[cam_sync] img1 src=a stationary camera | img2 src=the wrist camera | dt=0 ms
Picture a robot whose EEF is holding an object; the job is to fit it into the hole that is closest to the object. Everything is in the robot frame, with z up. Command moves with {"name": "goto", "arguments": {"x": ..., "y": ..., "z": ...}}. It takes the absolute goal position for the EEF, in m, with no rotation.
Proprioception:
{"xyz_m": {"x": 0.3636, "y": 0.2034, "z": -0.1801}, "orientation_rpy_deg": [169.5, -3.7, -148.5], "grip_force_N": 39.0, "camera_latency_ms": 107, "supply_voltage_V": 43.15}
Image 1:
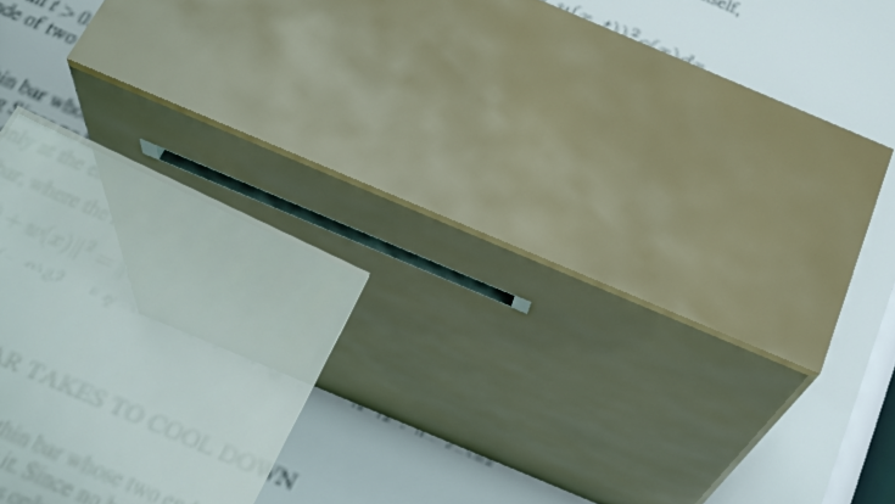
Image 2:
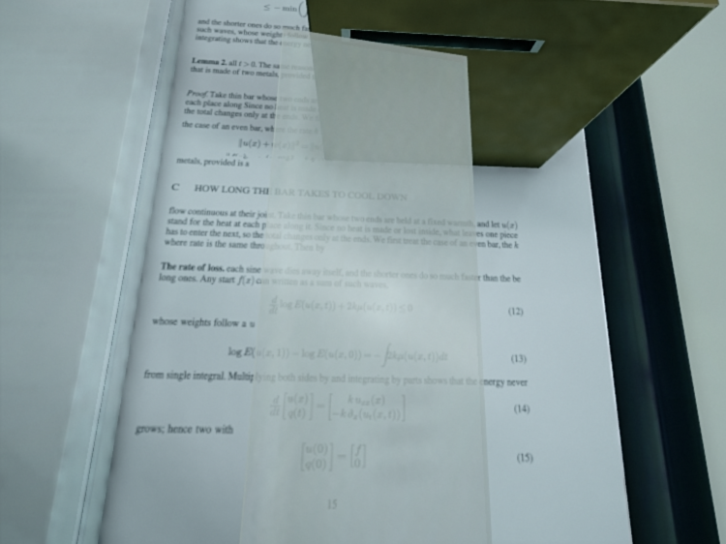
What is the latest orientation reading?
[169.5, -3.7, -148.5]
